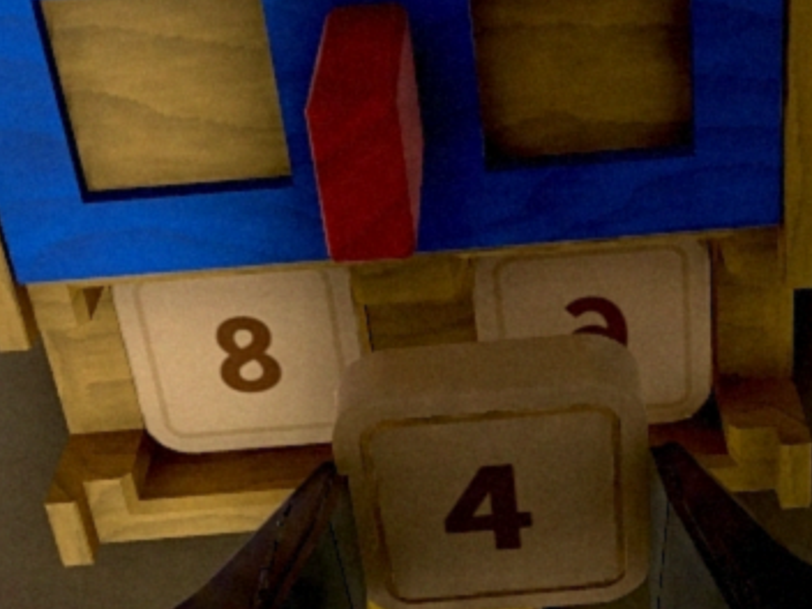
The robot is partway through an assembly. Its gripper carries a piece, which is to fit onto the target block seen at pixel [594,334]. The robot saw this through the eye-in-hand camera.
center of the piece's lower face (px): (496, 454)
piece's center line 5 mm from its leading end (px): (497, 490)
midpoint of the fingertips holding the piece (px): (495, 438)
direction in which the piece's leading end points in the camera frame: [-0.06, -0.63, 0.78]
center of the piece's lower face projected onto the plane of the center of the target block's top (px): (492, 260)
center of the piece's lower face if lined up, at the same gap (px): (619, 536)
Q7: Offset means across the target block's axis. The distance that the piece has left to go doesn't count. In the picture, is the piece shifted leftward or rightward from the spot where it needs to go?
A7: It's shifted leftward.
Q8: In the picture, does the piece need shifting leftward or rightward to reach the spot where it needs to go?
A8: It needs shifting rightward.
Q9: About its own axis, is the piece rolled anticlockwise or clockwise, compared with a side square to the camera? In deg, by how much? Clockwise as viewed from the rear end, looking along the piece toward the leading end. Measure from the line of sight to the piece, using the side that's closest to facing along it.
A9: anticlockwise, 3.2°
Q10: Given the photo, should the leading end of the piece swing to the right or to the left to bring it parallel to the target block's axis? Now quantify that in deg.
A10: right, 0.4°
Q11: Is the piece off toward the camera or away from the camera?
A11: toward the camera
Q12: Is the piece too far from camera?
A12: No
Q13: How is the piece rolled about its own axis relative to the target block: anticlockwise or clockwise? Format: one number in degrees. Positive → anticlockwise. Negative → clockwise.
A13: -0.2
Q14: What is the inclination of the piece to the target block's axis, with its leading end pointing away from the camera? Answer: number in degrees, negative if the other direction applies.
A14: -5.8
